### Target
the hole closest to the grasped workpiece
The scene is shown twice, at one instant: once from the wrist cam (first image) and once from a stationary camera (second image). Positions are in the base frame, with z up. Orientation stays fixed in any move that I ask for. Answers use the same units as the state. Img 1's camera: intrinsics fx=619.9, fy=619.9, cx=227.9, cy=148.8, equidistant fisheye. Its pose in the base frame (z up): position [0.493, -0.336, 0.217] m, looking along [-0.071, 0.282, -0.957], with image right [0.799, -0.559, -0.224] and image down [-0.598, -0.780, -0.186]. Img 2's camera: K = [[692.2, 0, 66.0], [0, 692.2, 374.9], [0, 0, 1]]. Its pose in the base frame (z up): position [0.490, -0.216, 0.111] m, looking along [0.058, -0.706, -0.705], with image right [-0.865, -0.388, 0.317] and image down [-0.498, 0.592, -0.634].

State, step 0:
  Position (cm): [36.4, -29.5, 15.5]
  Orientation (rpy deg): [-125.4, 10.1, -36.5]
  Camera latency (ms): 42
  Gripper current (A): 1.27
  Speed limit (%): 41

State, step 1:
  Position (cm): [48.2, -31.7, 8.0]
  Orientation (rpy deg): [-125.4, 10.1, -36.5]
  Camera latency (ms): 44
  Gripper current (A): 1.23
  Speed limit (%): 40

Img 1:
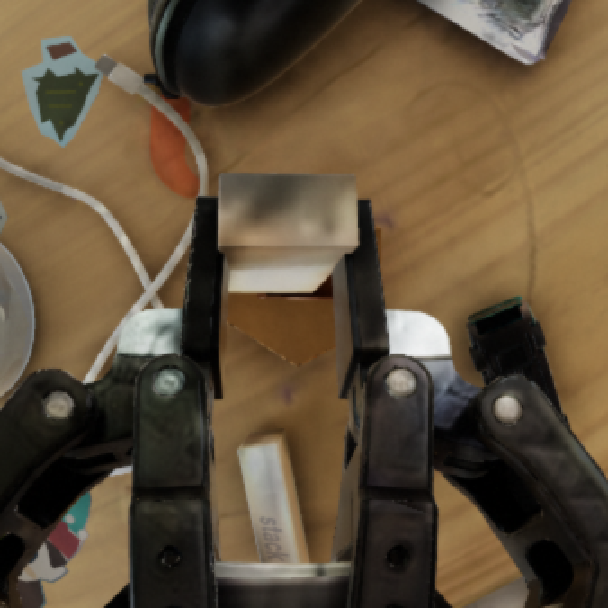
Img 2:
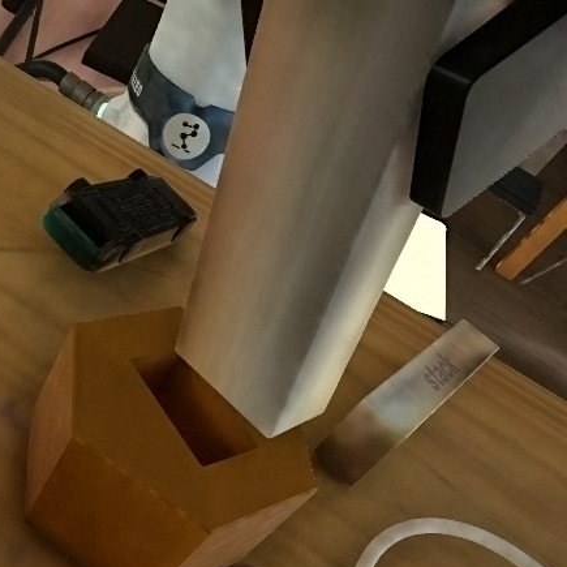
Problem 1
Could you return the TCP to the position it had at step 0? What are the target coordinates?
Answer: [36.4, -29.5, 15.5]
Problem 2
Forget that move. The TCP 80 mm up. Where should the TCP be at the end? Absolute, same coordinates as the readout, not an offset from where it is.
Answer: [48.2, -31.7, 16.0]
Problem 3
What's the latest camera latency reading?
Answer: 44 ms
